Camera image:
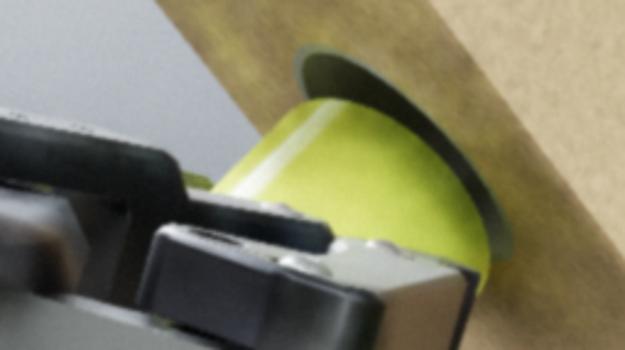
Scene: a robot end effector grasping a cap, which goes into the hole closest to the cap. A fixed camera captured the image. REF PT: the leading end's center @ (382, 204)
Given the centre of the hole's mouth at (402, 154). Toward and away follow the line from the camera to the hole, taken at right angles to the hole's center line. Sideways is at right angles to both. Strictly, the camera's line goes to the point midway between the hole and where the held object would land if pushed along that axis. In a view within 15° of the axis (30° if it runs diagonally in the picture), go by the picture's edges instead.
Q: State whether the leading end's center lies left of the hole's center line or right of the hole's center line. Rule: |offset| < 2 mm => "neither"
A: right
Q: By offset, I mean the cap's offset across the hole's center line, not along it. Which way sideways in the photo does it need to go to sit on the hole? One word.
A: left
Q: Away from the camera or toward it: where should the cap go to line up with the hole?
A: Toward it
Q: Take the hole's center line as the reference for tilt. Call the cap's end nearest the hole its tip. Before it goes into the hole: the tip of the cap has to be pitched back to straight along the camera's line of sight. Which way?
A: Toward the lens
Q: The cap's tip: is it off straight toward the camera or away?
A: Away, by 16°.
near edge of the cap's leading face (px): (435, 151)
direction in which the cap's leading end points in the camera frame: [0.55, -0.59, 0.59]
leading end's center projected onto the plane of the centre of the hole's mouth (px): (407, 179)
